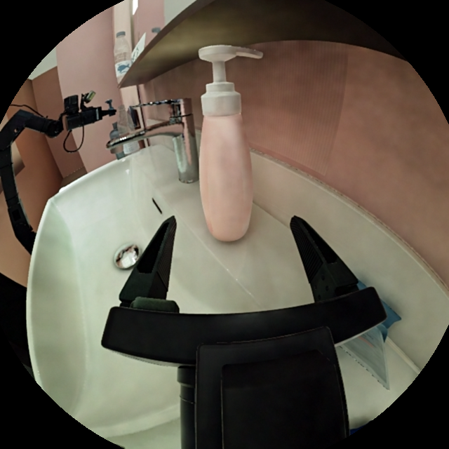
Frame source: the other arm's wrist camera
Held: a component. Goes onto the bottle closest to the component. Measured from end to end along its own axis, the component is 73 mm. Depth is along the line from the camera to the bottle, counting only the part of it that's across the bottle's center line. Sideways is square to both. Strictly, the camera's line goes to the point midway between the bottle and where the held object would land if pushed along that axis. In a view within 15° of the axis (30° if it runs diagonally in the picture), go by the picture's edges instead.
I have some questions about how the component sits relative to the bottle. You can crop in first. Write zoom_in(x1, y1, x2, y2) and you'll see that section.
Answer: zoom_in(60, 50, 160, 150)
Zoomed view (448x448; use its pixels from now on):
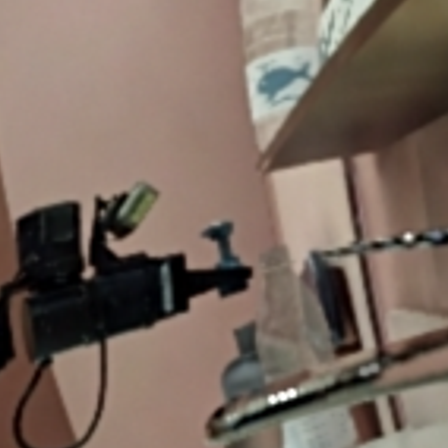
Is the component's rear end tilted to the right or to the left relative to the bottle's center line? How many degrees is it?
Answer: 0 degrees
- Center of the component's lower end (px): (235, 294)
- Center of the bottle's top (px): (244, 324)
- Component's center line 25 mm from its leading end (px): (229, 269)
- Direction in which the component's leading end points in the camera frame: [0.03, 0.70, 0.71]
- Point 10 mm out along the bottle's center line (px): (242, 315)
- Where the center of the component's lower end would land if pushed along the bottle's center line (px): (242, 325)
